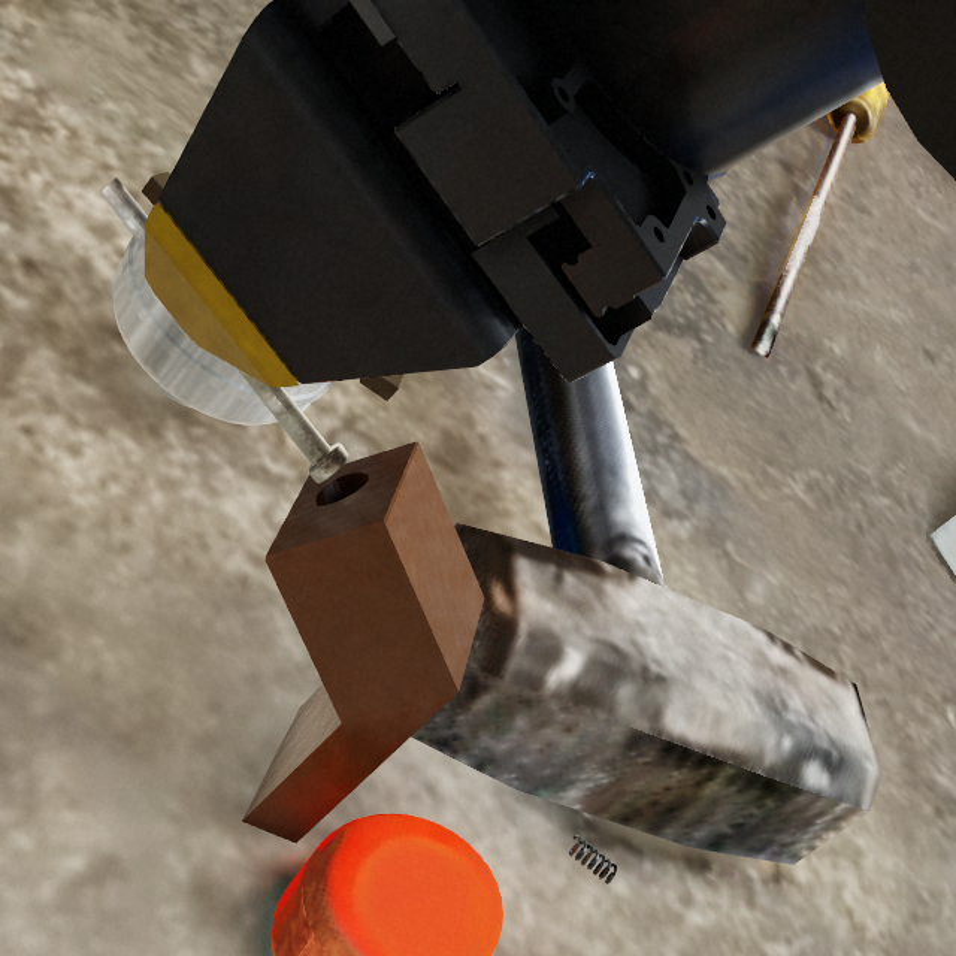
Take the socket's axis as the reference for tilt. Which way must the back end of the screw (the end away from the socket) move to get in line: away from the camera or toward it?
Toward it
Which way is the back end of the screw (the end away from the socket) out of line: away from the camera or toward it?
Away from the camera
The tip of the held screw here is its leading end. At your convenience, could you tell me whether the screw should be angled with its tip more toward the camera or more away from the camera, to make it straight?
Away
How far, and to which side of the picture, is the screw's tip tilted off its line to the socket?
14° to the right
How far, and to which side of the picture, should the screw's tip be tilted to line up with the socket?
14° to the left
